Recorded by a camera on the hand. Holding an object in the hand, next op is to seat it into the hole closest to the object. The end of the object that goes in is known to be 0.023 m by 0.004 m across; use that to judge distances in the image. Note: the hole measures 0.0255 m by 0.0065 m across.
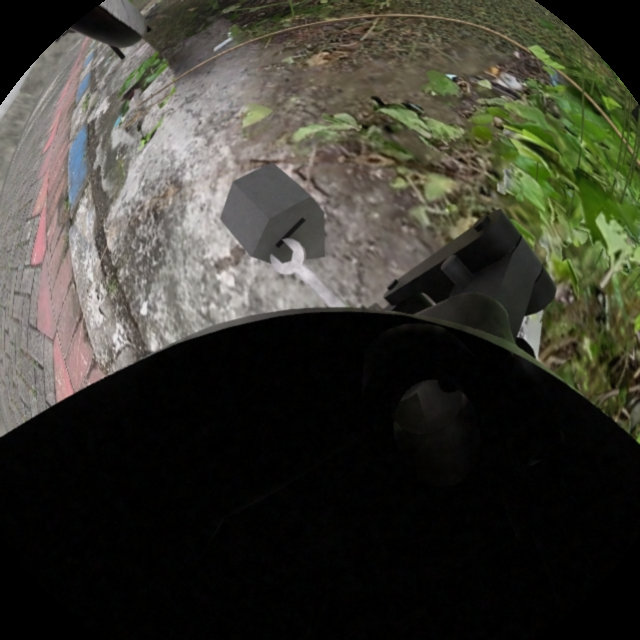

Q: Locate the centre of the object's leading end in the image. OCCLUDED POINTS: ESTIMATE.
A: (277, 246)
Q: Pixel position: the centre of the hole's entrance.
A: (290, 233)
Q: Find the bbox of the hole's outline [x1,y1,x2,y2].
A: [273, 217, 306, 248]
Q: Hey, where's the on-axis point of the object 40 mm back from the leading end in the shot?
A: (321, 289)
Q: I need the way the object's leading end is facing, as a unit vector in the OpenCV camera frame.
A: [-0.70, -0.70, 0.12]
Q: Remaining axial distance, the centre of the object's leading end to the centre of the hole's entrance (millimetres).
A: 1 mm
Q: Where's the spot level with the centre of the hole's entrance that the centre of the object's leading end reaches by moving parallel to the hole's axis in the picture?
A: (276, 245)
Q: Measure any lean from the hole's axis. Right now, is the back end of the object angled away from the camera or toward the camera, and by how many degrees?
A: Away from the camera, 3 degrees
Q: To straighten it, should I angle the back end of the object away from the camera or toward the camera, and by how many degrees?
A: Toward the camera, 3 degrees
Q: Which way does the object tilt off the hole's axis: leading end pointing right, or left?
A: left
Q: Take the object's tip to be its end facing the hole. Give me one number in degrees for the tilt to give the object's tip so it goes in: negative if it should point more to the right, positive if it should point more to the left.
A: -4°
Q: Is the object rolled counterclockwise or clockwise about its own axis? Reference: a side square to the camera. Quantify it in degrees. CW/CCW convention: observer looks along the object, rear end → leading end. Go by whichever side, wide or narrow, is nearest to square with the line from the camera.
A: counterclockwise, 12°
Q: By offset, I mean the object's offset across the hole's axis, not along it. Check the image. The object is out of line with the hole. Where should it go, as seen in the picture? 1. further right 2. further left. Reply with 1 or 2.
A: 1
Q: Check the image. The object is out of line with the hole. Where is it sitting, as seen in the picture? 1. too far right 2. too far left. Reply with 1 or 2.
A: 2
